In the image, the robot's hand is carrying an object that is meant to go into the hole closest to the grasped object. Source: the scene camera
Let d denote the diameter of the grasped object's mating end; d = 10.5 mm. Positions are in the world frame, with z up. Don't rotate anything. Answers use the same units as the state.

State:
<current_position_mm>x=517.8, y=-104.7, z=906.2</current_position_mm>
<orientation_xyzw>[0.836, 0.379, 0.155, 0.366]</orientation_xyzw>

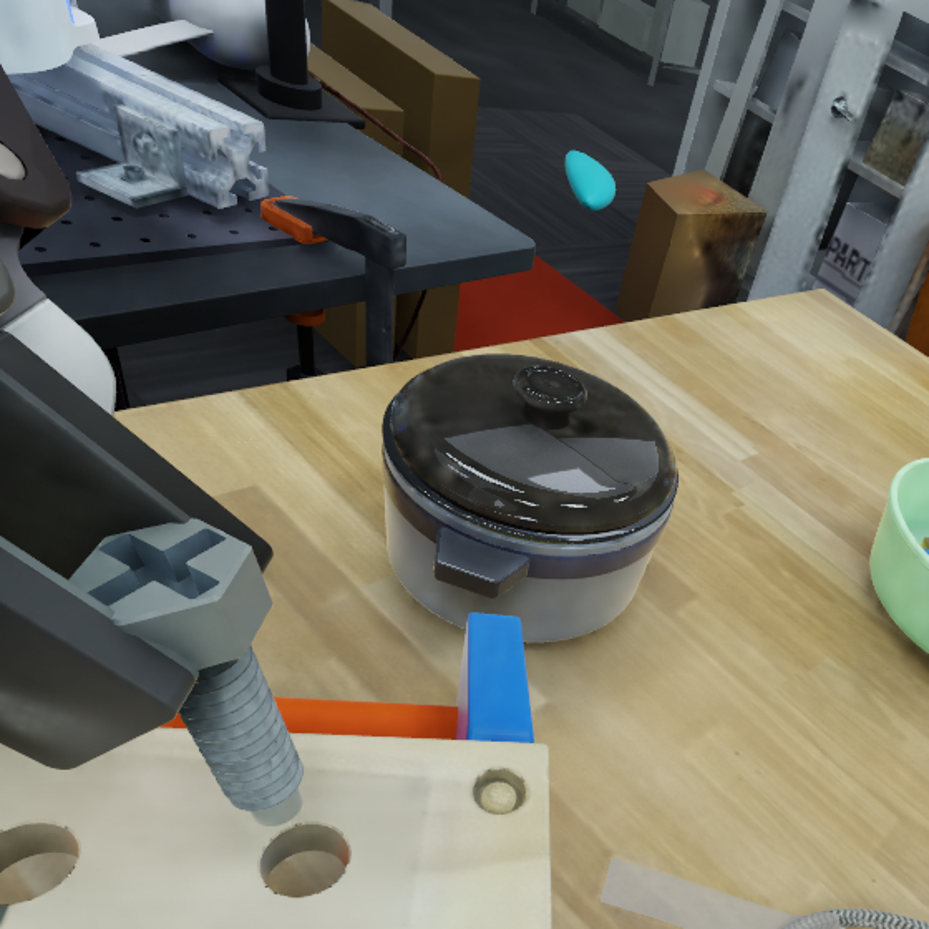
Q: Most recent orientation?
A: [0.836, 0.379, 0.155, 0.366]
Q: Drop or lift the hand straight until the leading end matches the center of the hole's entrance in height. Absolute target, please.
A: x=517.8, y=-104.7, z=889.4
